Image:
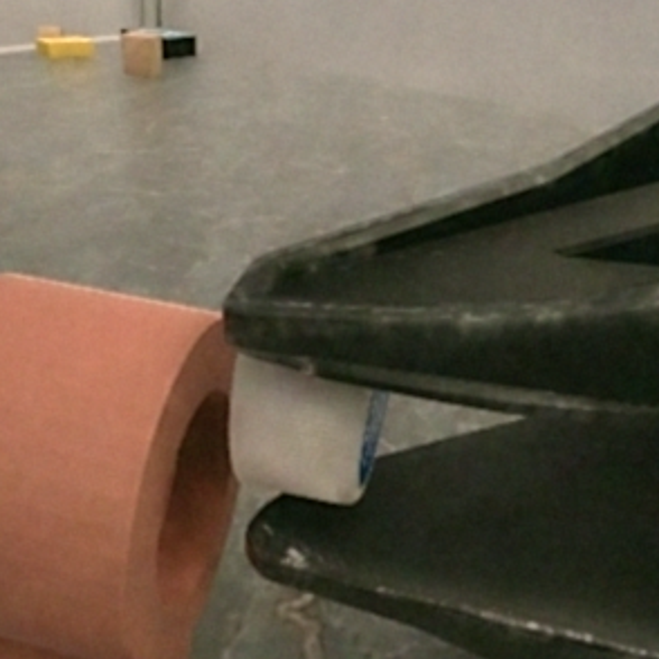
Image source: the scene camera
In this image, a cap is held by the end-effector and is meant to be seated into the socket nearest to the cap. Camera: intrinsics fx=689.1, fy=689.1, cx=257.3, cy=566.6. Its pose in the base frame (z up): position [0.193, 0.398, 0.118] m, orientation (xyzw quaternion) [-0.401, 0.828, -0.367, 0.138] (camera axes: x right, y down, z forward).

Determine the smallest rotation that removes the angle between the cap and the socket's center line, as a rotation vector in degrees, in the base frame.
[1, -2, 2]

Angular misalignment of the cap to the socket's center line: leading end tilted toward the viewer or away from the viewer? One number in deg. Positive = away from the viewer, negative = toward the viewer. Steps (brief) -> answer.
Leading end at (267, 372)
10 mm back along its center line: (340, 386)
If it were straight, that would be at (340, 387)
The difference has a component of 0.6 px toward the viewer
At about 1.1 px/mm, that's 0.6 / 1.1 = 0.5 mm
Its tail end leans asin(0.5 / 10) = 3° that way, so its leading end points away from the viewer
Answer: 3

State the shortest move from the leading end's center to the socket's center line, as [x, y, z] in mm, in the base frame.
[-5.7, 8.5, -16.2]

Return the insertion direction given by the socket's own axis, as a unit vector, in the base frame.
[0.83, 0.56, 0.00]
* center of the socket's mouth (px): (199, 501)
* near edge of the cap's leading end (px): (237, 352)
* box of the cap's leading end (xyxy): [228, 249, 299, 484]
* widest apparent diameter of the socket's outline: 227 px
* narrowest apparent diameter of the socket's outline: 60 px
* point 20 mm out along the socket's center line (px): (336, 534)
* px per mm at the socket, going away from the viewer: 2.0
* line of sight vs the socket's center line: 75°
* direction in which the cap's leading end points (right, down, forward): [-0.95, -0.24, 0.21]
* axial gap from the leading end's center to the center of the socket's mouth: 6.0 mm
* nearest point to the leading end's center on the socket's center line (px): (239, 511)
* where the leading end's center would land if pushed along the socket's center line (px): (225, 364)
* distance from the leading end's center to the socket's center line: 19.2 mm
